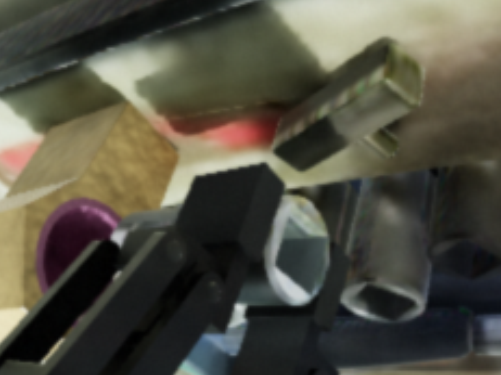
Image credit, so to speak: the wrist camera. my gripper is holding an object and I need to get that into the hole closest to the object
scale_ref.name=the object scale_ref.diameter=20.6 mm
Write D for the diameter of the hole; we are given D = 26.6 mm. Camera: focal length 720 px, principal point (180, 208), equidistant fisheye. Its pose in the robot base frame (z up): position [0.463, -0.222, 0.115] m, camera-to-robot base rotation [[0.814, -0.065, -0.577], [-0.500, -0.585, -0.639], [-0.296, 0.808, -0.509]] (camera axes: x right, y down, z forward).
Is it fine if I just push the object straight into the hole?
Not yet. Swing the object's tail end 4° toward the top of the picture and 4° to the far side, pivoting on its leading end. Move the object 9.3 mm to the near side. Then guide it straight in.
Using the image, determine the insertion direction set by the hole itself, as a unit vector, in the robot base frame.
[-0.99, -0.14, 0.00]
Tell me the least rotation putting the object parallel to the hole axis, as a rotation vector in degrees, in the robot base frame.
[-1, 5, 0]
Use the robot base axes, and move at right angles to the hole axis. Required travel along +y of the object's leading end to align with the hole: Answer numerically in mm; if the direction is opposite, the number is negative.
7.1
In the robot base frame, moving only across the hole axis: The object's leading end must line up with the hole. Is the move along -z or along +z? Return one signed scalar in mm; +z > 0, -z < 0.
6.0
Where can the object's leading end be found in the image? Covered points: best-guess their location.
(141, 256)
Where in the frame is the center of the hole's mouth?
(90, 264)
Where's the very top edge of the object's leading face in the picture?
(136, 211)
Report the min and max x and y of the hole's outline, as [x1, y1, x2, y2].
[43, 206, 132, 323]
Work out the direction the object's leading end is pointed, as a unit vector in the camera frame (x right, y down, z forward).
[-0.70, 0.07, 0.71]
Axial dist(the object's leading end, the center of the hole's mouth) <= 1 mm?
No
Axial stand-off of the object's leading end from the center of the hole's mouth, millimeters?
7.3 mm
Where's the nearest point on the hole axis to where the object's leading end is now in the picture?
(111, 261)
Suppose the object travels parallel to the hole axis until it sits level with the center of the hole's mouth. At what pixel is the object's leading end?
(119, 259)
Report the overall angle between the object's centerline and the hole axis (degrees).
5
